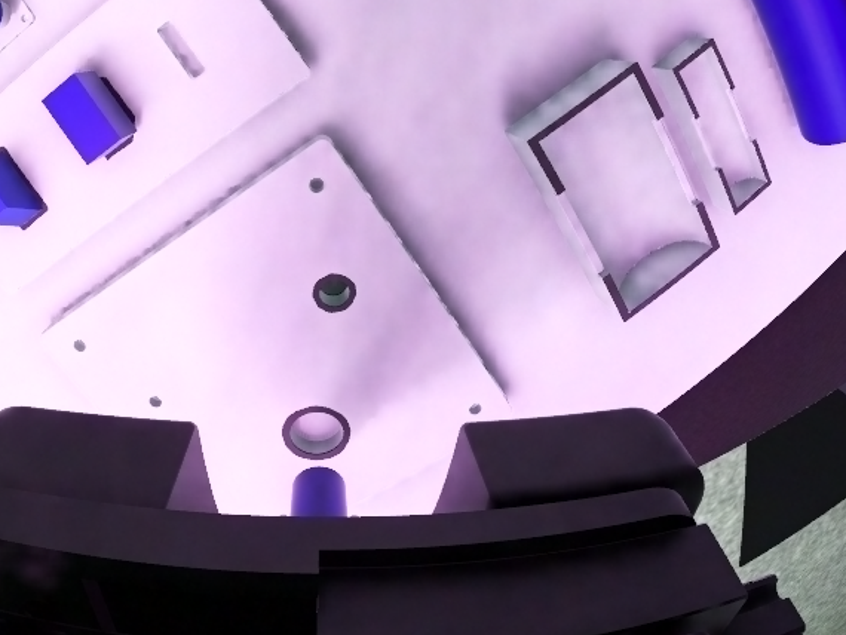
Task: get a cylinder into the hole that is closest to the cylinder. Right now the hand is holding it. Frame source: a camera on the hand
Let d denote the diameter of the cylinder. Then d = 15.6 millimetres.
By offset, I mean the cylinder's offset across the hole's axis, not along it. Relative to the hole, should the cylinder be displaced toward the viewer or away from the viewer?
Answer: Toward the viewer

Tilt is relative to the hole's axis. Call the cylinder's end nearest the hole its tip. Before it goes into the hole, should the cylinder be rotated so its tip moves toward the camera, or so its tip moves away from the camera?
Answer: It should be rotated so its tip moves toward the camera.

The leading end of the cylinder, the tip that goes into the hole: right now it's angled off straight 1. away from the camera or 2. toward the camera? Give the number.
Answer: 1
